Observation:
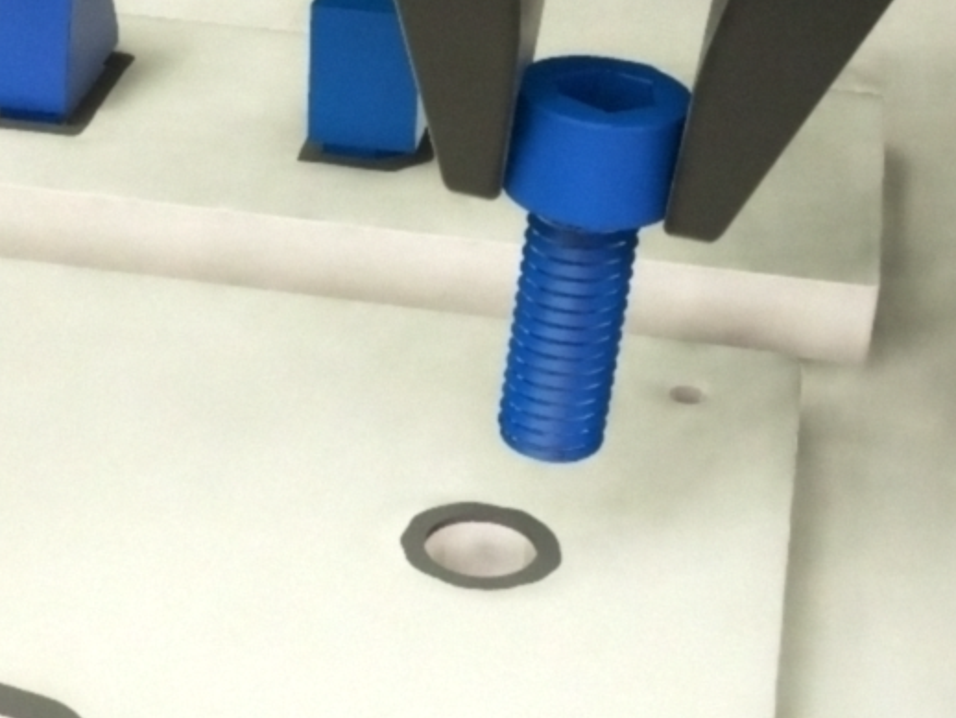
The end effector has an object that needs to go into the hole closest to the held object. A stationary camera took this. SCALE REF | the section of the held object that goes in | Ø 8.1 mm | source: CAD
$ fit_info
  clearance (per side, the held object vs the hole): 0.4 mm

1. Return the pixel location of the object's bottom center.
(549, 434)
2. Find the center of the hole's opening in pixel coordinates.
(480, 545)
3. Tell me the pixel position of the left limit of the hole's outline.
(423, 540)
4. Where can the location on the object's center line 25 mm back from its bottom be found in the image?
(598, 128)
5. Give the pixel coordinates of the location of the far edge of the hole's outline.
(483, 514)
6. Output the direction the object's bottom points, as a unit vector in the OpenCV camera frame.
[-0.09, 0.82, 0.56]
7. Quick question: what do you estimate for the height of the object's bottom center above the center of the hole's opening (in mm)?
13.0 mm
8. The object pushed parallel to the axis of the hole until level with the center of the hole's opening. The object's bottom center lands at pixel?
(536, 576)
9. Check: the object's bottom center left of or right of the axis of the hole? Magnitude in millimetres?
right, 4.6 mm
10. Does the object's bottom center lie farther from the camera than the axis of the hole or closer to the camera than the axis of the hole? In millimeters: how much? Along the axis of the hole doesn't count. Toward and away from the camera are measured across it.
closer, 3.8 mm
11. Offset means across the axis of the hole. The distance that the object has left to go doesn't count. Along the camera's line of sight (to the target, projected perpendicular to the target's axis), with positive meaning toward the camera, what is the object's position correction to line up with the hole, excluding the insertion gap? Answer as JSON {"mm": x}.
{"mm": -3.8}
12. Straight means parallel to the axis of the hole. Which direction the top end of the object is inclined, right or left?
It is inclined to the right.
